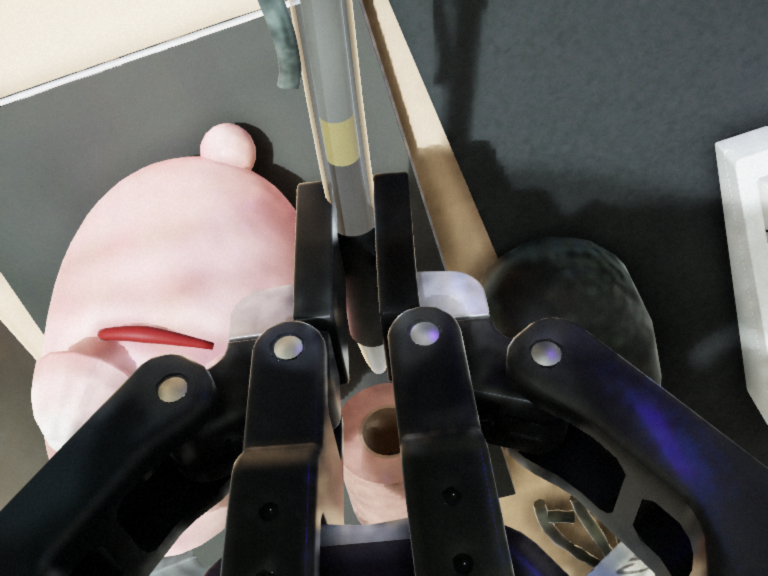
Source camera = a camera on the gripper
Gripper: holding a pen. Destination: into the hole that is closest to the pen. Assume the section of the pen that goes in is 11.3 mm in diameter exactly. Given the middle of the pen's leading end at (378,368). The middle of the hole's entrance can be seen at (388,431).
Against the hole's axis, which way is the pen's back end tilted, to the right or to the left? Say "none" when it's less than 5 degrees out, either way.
none
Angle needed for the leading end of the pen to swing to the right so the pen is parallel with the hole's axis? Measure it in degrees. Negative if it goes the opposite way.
1
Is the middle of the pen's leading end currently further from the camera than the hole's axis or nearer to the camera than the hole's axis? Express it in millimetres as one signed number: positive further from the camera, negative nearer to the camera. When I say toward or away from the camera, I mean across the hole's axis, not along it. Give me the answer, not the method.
2
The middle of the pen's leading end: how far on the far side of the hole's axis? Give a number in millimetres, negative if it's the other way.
2
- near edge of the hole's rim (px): (393,454)
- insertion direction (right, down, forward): [0.10, 0.63, 0.77]
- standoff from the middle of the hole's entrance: 31 mm
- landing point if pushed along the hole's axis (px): (390,426)
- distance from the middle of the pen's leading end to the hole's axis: 2 mm
